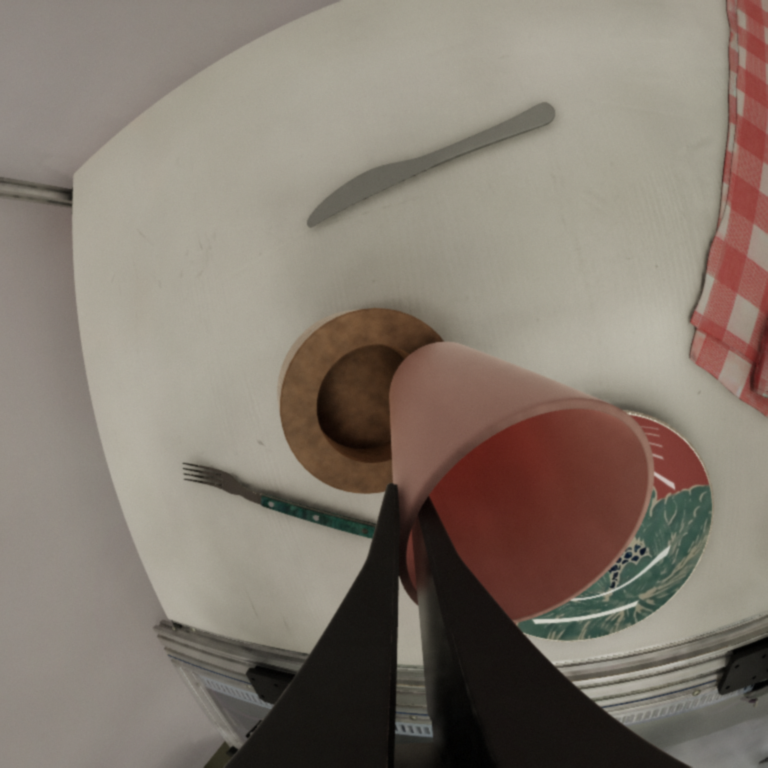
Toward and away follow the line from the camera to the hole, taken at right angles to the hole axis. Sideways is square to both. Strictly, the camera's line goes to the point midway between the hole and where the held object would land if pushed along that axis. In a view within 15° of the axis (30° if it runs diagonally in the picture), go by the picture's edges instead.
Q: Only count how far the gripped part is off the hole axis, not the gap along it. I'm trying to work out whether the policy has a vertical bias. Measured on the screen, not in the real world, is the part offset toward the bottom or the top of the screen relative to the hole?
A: Top

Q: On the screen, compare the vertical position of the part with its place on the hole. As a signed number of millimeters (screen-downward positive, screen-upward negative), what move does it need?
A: +24 mm

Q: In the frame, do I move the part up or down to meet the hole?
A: down

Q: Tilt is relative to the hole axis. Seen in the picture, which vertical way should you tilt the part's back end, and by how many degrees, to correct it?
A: Up, 13°

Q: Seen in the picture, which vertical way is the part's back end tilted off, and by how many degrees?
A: Down, 13°

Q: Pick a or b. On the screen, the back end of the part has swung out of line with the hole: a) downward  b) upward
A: a

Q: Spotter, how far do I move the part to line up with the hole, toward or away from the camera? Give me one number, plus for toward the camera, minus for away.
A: +28 mm

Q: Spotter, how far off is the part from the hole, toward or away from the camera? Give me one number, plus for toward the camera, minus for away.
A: -28 mm

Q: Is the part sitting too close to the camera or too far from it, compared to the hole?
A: Too far

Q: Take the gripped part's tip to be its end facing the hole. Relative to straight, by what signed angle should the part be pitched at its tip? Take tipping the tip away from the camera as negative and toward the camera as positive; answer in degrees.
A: +5°
